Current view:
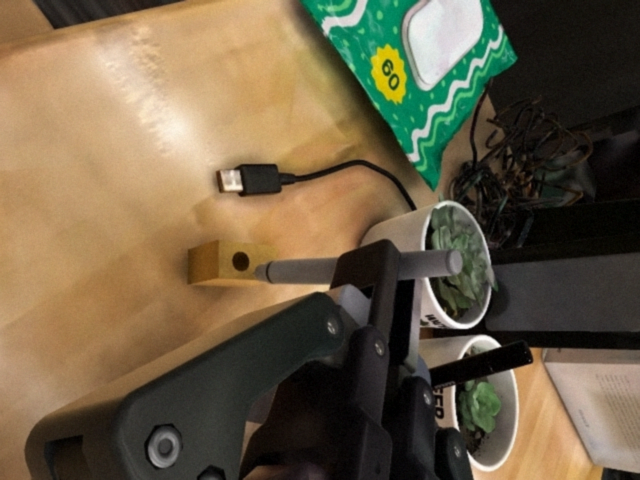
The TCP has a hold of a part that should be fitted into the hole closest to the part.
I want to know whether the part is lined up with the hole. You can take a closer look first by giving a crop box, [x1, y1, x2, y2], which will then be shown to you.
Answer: [210, 220, 320, 330]
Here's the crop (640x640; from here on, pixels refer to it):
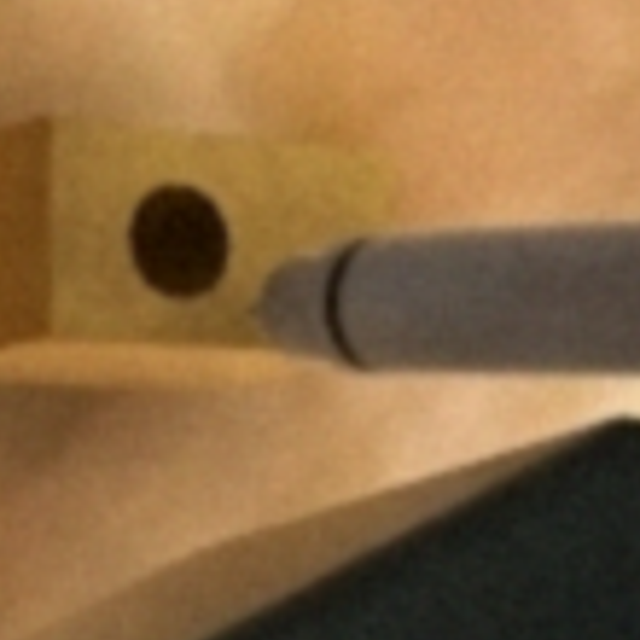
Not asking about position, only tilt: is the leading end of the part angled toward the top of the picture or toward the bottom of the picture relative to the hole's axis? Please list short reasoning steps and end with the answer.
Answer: Leading end at (249, 311)
30 mm back along its center line: (498, 298)
If it were straight, that would be at (488, 263)
The difference has a component of 36.6 px toward the bottom of the picture
At about 14.08 px/mm, that's 36.6 / 14.08 = 2.6 mm
Its tail end leans asin(2.6 / 30) = 5° that way, so its leading end points toward the top of the picture
Final answer: up
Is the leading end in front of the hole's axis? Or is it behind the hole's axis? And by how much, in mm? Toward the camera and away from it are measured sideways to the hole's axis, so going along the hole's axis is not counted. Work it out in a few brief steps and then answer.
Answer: Leading end at (249, 311), hole at (179, 241)
Gap along the axis ≈ 4.1 mm
Pushed straight in, it lands at (220, 317)
Its miss has a component of 23.3 px away from the viewer
Scale that way ≈ 10.53 px/mm
Offset = 23.3 / 10.53 = 2.2 mm
Final answer: behind, 2.2 mm
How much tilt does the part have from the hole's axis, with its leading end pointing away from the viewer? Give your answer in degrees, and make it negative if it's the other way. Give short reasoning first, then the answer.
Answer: If it were straight, the part would be seen about 35° from end-on
It's seen about 36° from end-on
Its tail end leans 36 - 35 = 1° away from the viewer, so its leading end points toward the viewer
Final answer: -1
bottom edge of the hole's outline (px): (192, 299)
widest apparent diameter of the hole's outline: 118 px
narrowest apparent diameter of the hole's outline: 98 px
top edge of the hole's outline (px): (167, 183)
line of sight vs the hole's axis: 34°
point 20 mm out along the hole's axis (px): (327, 205)
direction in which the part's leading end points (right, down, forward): [-0.69, 0.08, 0.71]
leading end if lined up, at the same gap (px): (208, 234)
